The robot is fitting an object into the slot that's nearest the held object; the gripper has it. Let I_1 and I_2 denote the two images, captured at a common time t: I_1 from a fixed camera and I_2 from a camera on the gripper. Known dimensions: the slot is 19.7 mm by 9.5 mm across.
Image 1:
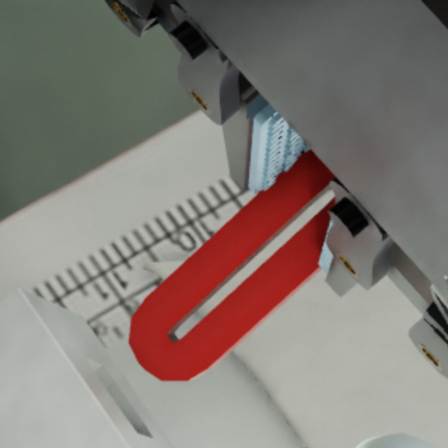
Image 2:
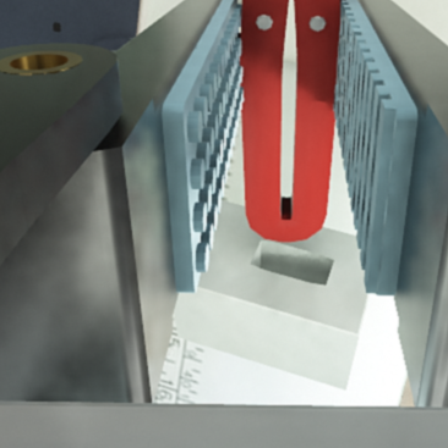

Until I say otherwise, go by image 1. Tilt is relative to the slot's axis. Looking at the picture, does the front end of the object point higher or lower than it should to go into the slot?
lower

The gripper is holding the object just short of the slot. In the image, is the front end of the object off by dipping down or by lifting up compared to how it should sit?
down

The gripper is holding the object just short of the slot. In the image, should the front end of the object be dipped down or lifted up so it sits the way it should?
up

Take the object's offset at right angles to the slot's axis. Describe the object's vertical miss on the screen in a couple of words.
Too far up

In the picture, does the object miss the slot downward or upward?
It misses upward in the picture.

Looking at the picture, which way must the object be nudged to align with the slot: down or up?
Down

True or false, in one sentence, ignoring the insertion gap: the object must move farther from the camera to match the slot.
False, it must not move farther from the camera.

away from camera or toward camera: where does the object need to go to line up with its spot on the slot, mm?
toward camera, 4 mm

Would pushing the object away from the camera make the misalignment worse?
Yes
